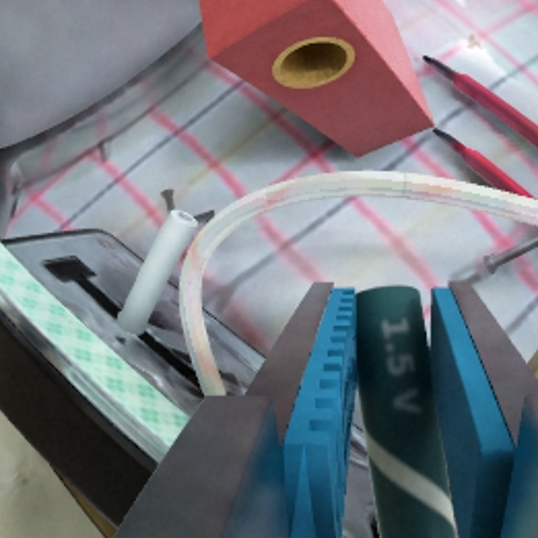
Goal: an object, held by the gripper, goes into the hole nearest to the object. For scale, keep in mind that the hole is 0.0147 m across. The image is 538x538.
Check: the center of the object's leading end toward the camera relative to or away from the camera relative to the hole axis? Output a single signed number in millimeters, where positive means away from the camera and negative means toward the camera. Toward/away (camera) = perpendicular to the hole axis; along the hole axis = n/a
-2
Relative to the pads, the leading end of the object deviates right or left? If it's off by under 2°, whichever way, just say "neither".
left
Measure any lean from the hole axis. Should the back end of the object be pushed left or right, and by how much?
Right, 7°
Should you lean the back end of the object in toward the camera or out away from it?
away
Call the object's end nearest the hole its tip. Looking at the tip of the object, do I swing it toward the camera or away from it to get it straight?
Toward
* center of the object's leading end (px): (382, 295)
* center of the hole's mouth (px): (313, 63)
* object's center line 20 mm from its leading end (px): (398, 404)
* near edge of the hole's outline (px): (308, 44)
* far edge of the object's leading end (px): (384, 303)
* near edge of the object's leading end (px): (380, 284)
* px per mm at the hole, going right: 4.7
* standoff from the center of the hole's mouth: 55 mm
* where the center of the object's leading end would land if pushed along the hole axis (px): (314, 59)
